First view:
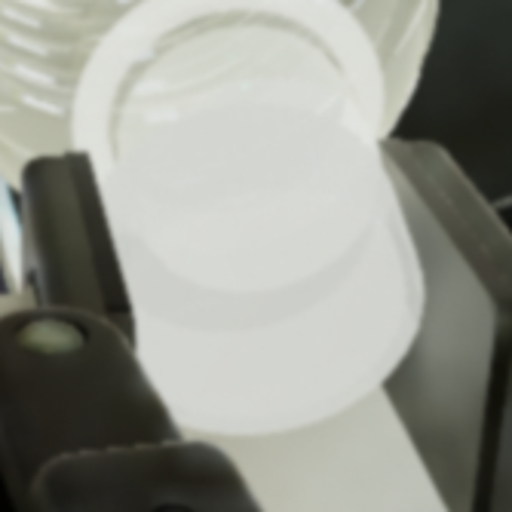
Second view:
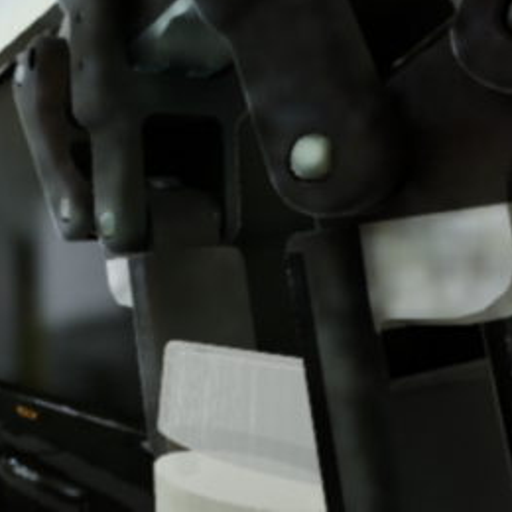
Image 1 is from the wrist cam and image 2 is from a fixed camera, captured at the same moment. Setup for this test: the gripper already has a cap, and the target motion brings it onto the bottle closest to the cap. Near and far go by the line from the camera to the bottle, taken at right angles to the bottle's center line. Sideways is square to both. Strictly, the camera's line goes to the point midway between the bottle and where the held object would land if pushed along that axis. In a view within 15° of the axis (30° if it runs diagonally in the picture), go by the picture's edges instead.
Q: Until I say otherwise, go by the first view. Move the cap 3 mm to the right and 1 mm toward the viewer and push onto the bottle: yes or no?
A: No. Tilt the cap's tail end 4° to the right and 5° toward the viewer, pivoting on its leading end. Then make that move, and slide it straight on.
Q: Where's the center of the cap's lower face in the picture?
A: (238, 229)
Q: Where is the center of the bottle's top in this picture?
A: (258, 188)
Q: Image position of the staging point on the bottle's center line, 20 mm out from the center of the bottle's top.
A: (308, 305)
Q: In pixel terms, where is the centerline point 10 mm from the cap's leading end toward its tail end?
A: (256, 298)
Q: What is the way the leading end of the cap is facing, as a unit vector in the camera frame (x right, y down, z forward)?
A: [-0.02, -0.60, 0.80]
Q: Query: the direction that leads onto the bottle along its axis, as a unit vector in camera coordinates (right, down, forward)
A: [-0.05, -0.51, 0.86]
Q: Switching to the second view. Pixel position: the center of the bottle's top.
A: (240, 474)
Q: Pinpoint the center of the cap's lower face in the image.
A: (264, 450)
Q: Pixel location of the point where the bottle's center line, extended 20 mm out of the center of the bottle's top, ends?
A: (230, 334)
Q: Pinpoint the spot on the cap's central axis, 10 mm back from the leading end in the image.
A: (266, 378)
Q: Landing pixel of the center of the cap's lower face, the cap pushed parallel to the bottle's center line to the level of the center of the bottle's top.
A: (266, 480)
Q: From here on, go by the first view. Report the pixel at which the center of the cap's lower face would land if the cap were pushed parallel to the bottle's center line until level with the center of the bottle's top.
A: (229, 208)
